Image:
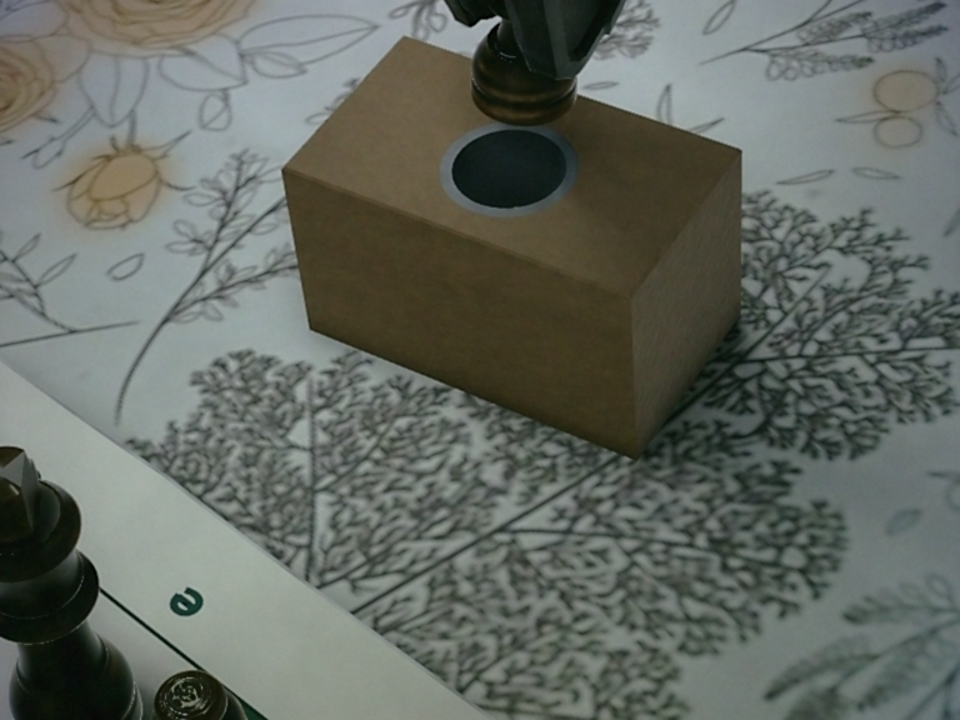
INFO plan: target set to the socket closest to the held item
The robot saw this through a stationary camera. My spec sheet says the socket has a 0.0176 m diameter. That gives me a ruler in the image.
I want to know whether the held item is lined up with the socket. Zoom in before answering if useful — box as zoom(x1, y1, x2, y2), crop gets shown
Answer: zoom(430, 0, 670, 240)
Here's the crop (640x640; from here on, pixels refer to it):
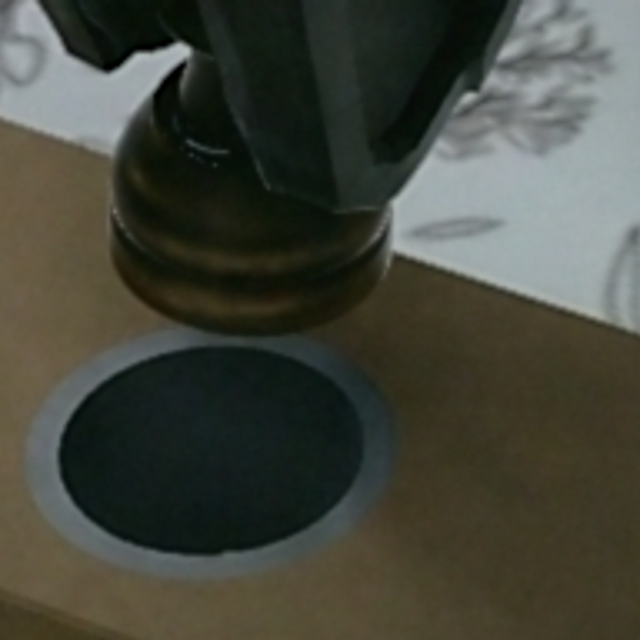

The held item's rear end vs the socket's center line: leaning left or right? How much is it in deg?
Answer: 5° right

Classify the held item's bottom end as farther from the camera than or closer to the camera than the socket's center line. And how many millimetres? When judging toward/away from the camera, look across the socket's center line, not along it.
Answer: 7.5 mm farther

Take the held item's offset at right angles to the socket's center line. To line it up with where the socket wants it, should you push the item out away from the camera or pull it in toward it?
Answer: Pull in

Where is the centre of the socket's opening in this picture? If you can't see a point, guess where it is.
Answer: [210, 449]

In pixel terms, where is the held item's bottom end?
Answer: [249, 245]

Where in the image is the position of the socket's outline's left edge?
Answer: [57, 461]

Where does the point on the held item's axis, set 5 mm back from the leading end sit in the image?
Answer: [251, 178]

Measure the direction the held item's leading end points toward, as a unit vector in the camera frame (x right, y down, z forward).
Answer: [-0.02, 0.68, 0.74]

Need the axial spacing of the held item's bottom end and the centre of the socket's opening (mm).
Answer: 8.6

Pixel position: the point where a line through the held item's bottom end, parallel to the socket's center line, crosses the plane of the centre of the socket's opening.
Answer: [257, 357]

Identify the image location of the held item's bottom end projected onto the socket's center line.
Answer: [201, 337]

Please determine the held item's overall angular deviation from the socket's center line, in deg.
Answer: 5
